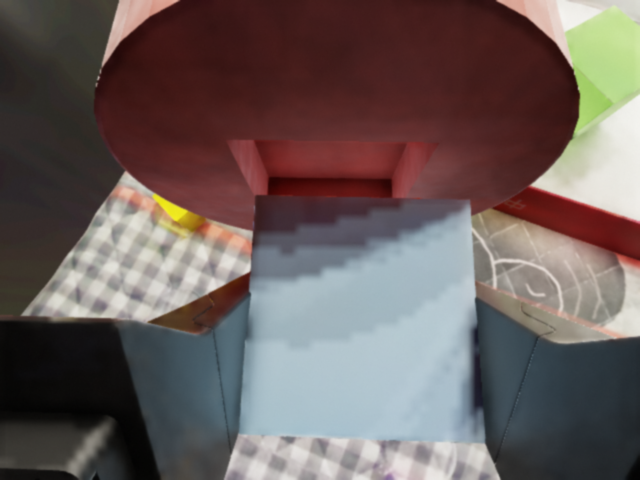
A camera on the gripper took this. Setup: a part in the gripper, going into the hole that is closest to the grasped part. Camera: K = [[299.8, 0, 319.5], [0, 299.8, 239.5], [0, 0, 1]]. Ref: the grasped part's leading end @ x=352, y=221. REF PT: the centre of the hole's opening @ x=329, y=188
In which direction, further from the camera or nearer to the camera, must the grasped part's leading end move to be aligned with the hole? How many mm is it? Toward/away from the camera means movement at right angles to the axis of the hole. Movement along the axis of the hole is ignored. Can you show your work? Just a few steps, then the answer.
Leading end at x=352, y=221, hole at x=329, y=188
Gap along the axis ≈ 12.2 mm
Pushed straight in, it lands at x=351, y=191
Its miss has a component of 3.2 px further from the camera
Scale that way ≈ 1.15 px/mm
Offset = 3.2 / 1.15 = 2.8 mm
Answer: 2.8 mm nearer

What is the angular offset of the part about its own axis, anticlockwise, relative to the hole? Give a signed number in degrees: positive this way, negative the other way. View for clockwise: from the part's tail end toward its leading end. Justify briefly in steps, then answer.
Across its leading end, its midline runs from x=272, y=219 to x=433, y=223
Matched to the hole, that would run from x=272, y=219 to x=433, y=223
So it's rolled about 0°
Answer: 0

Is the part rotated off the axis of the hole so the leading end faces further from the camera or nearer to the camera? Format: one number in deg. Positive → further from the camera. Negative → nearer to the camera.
-6

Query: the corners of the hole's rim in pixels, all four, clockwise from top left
x=223, y=139, x=440, y=141, x=393, y=217, x=265, y=215

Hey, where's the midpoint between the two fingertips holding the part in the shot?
x=347, y=277

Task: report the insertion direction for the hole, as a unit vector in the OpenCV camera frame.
[0.02, -0.96, 0.27]

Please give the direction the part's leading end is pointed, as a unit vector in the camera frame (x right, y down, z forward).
[0.03, -0.99, 0.17]

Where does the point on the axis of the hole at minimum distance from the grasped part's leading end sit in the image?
x=329, y=218
